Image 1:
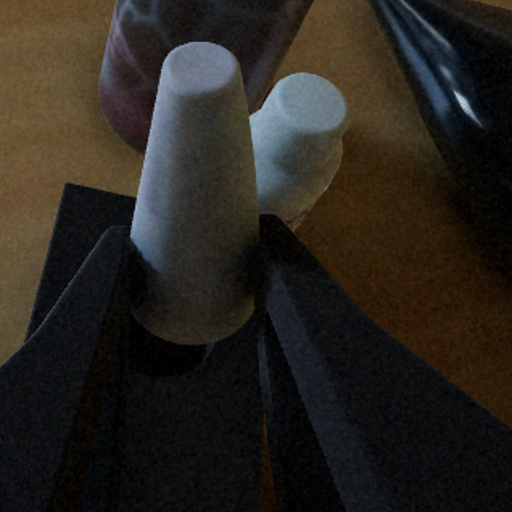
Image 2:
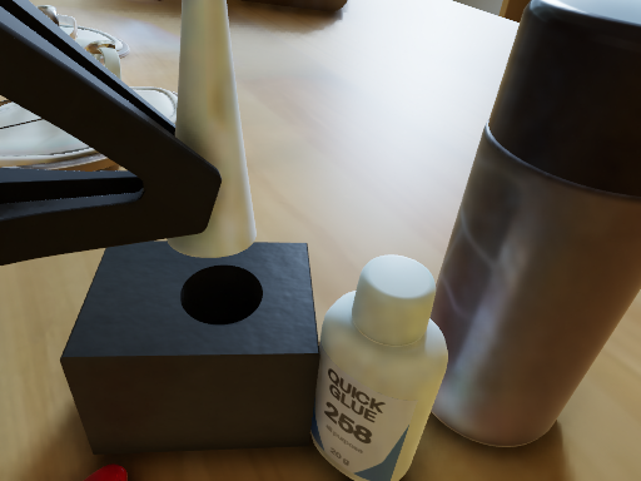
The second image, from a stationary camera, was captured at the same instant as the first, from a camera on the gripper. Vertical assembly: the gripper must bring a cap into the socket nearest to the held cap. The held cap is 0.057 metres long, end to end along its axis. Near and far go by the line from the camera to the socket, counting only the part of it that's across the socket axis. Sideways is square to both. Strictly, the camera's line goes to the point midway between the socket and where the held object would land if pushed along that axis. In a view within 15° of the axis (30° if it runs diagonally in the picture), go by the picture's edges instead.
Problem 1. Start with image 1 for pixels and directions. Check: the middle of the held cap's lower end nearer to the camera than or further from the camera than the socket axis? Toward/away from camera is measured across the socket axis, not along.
Nearer

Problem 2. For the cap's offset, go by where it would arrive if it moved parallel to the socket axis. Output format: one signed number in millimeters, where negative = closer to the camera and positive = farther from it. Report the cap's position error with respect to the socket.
-0.9
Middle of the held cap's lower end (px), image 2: (212, 238)
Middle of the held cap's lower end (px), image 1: (190, 284)
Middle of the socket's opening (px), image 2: (222, 292)

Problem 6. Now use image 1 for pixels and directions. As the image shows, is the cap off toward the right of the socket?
Yes
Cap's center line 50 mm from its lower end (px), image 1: (199, 101)
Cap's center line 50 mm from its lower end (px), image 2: (204, 21)
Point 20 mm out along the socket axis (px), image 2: (219, 235)

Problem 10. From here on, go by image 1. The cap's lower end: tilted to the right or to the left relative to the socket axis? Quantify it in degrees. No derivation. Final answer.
Right, 11 degrees

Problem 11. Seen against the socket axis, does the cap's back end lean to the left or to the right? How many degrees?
Left, 11 degrees
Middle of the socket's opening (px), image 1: (158, 317)
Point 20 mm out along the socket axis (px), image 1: (180, 274)
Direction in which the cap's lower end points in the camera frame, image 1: [0.00, 0.64, 0.76]
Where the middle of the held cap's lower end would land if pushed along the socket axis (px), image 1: (166, 327)
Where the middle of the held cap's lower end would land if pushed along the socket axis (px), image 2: (215, 297)

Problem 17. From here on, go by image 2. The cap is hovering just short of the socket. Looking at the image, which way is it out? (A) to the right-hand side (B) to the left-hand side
B
